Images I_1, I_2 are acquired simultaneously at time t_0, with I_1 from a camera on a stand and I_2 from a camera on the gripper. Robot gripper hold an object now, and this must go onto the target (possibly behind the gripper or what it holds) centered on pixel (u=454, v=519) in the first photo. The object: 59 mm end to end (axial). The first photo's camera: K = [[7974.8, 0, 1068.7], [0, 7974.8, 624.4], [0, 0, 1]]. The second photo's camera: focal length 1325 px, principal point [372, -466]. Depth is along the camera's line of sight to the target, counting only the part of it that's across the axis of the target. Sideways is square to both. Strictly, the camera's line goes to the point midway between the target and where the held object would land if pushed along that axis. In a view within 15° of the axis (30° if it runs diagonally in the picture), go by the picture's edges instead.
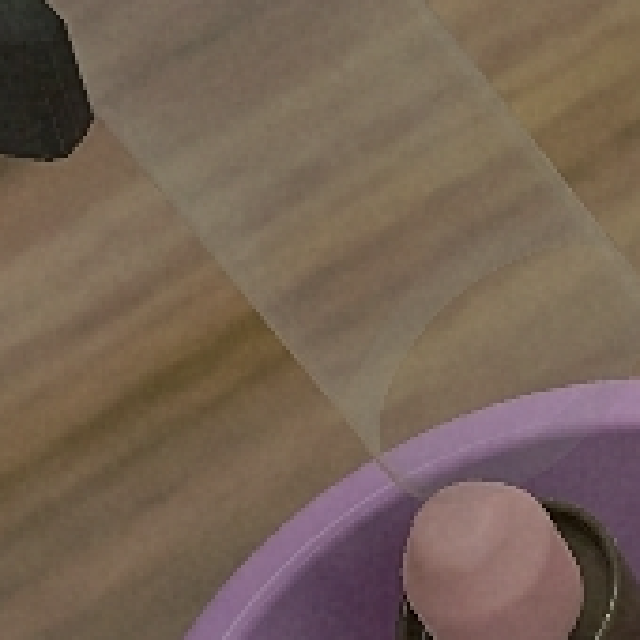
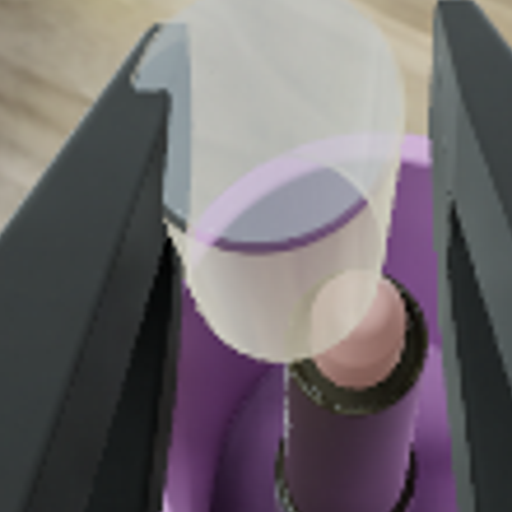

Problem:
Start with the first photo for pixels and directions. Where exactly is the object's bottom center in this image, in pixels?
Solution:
[512, 372]
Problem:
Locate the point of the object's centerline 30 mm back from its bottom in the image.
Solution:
[261, 64]
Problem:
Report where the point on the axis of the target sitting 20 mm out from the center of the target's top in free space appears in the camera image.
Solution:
[338, 344]
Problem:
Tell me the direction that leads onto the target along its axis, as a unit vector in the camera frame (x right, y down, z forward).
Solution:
[0.29, 0.52, 0.80]
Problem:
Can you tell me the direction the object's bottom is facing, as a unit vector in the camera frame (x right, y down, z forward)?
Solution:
[0.45, 0.59, 0.67]
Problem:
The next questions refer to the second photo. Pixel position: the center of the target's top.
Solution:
[359, 302]
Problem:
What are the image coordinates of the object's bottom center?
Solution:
[286, 255]
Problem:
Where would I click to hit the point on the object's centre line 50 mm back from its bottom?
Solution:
[279, 133]
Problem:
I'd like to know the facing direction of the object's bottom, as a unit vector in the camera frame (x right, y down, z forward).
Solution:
[-0.04, 0.61, 0.79]
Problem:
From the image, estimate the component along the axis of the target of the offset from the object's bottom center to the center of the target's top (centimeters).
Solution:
0.66 cm
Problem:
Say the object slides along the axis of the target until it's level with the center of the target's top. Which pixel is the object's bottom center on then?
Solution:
[286, 282]
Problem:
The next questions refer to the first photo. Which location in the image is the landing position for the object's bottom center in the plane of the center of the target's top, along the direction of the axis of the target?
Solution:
[548, 429]
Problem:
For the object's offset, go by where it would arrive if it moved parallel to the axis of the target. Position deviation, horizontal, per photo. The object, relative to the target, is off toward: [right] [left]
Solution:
Right
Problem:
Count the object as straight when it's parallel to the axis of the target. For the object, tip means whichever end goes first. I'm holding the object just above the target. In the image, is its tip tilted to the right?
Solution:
Yes
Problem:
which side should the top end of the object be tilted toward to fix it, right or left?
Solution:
right
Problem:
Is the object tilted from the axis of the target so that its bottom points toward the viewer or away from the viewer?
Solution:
toward
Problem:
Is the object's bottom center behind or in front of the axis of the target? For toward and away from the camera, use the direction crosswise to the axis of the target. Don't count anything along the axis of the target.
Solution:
behind
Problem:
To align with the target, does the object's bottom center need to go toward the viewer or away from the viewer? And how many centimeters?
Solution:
toward, 0.20 cm
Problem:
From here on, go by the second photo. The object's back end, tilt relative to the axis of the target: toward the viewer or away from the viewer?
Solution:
toward
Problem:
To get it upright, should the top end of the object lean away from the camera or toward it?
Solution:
away
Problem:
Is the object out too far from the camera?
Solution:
Yes
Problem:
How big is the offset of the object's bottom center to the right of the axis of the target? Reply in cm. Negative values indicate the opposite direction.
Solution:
-0.81
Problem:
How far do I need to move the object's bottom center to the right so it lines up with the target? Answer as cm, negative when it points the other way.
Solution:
+0.81
